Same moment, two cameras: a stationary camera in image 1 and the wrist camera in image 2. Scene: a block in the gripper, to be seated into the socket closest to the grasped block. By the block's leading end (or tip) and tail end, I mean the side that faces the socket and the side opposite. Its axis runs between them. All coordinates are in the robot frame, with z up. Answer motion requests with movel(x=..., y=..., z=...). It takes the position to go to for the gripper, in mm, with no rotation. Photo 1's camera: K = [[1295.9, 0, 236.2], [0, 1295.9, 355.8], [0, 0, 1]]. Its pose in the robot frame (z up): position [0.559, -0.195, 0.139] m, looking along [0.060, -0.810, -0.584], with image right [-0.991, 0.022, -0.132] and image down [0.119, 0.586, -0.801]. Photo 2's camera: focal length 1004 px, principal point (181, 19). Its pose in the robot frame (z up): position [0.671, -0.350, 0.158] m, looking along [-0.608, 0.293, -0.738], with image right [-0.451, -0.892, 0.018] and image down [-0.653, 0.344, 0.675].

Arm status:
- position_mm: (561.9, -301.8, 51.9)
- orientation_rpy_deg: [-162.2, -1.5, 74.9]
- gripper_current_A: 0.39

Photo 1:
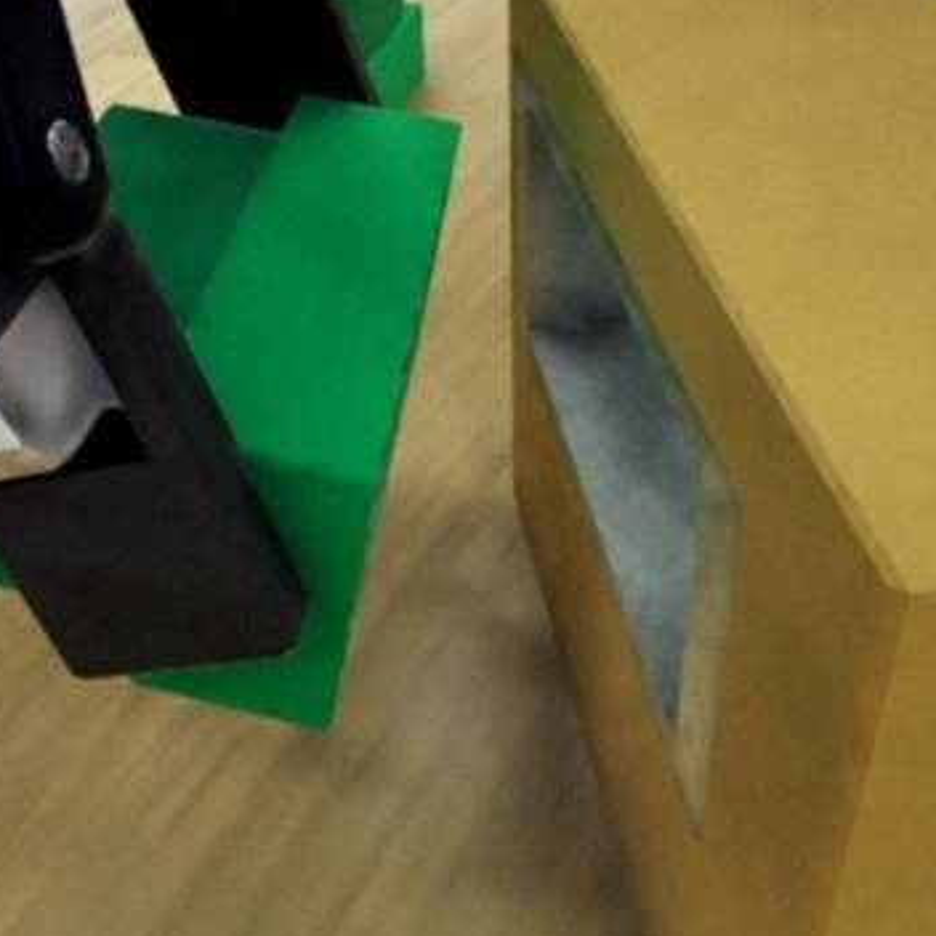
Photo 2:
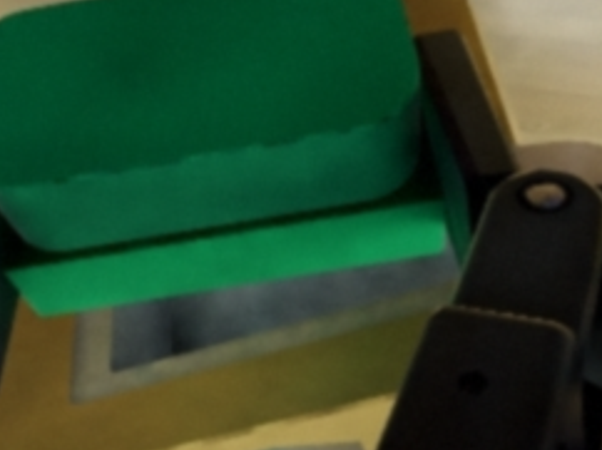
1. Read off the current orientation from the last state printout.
[-162.2, -1.5, 74.9]
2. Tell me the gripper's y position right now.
-301.8 mm
